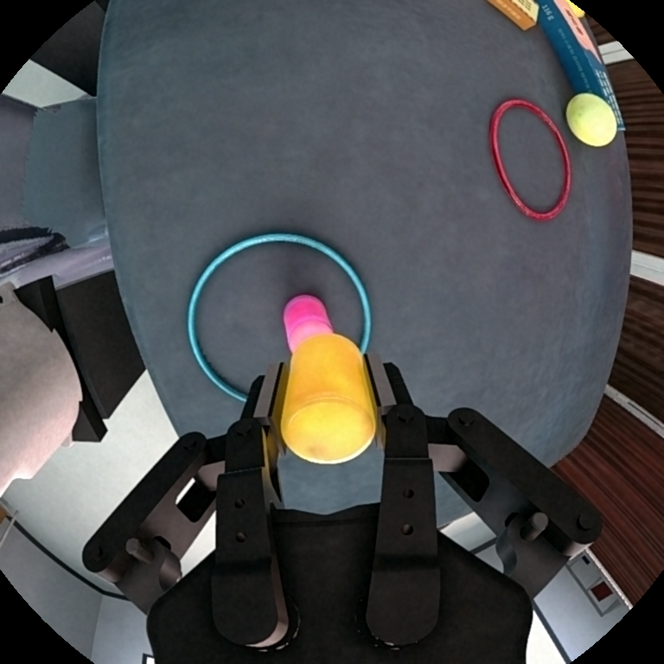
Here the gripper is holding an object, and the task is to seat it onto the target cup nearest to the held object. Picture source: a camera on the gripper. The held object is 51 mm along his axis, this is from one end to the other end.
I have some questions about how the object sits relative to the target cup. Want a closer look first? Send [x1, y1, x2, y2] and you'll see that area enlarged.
[250, 270, 430, 450]
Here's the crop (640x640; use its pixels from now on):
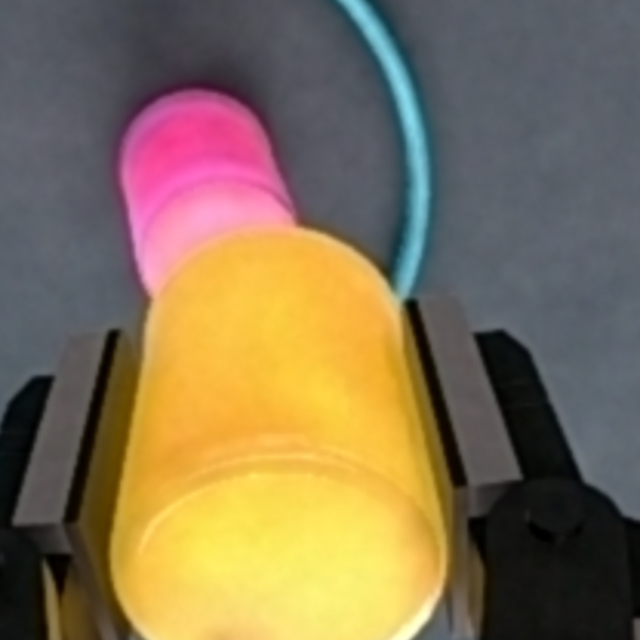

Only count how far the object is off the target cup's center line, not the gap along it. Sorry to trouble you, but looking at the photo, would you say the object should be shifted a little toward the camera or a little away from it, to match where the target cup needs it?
toward

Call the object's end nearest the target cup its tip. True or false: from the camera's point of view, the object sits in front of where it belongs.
False

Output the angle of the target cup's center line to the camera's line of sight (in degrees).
24°

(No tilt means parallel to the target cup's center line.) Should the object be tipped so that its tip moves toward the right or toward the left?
Its tip should move toward the left.

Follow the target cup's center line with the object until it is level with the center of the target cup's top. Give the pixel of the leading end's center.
[247, 269]

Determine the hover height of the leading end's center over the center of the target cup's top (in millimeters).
28.4 mm

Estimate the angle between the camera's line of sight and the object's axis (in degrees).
28°

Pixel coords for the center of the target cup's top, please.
[223, 259]

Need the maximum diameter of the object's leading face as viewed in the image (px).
258 px

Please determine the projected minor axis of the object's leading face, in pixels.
227 px

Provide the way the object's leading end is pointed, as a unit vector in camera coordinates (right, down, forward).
[-0.02, -0.36, 0.93]

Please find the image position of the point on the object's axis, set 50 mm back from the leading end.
[279, 577]

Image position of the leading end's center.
[274, 346]
